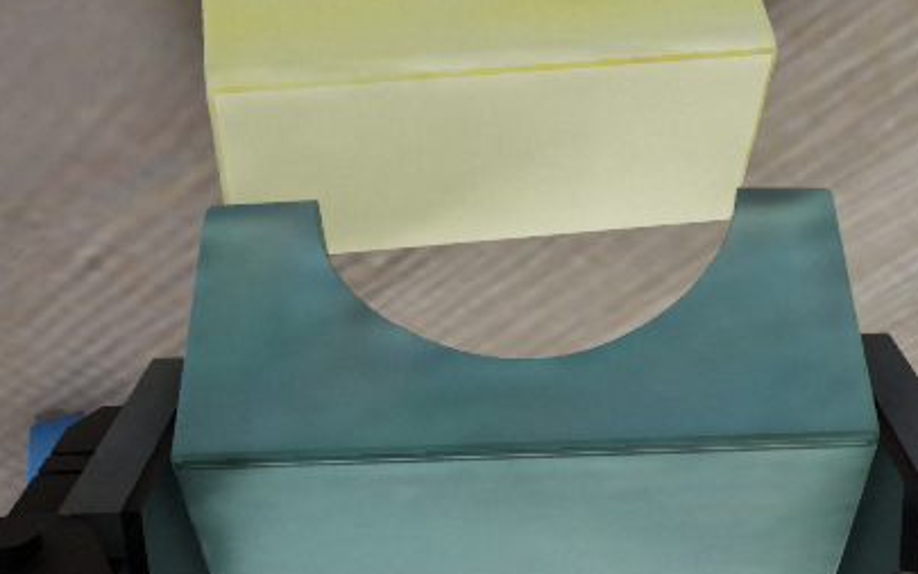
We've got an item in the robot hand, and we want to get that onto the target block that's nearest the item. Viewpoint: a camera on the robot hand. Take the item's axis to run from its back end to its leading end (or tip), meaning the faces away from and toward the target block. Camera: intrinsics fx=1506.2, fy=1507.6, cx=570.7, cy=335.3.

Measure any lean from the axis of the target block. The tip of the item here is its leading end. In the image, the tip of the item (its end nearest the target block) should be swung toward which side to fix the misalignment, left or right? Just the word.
left
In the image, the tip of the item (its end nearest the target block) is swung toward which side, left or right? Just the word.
right
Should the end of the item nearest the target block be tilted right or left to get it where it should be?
left
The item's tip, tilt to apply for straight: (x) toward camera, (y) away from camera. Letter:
x
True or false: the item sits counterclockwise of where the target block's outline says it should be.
True.
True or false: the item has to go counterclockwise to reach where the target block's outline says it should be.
False.
